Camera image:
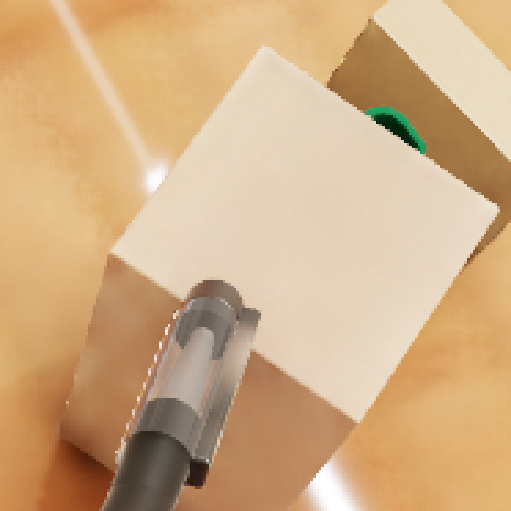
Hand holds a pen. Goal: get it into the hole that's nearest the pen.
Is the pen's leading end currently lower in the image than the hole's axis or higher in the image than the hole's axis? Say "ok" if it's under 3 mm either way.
Higher
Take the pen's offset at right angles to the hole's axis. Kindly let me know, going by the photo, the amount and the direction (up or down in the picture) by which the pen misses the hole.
Up, 7.3 mm
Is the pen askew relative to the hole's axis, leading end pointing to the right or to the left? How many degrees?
11.8° left
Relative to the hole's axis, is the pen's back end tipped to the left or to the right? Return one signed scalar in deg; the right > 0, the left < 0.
11.8
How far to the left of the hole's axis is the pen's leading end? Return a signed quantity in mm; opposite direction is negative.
-3.2
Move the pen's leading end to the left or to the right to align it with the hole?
Left
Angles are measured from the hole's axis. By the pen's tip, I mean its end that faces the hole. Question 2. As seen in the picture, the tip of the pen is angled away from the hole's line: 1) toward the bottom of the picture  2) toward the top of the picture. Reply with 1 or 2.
2
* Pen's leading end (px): (220, 309)
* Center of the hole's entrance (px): (383, 151)
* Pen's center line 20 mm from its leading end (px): (193, 383)
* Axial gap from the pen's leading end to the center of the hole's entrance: 104.6 mm
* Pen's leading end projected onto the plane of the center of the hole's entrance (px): (406, 117)
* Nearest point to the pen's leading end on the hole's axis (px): (198, 346)
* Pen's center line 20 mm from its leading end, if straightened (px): (172, 360)
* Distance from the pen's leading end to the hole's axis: 8.0 mm
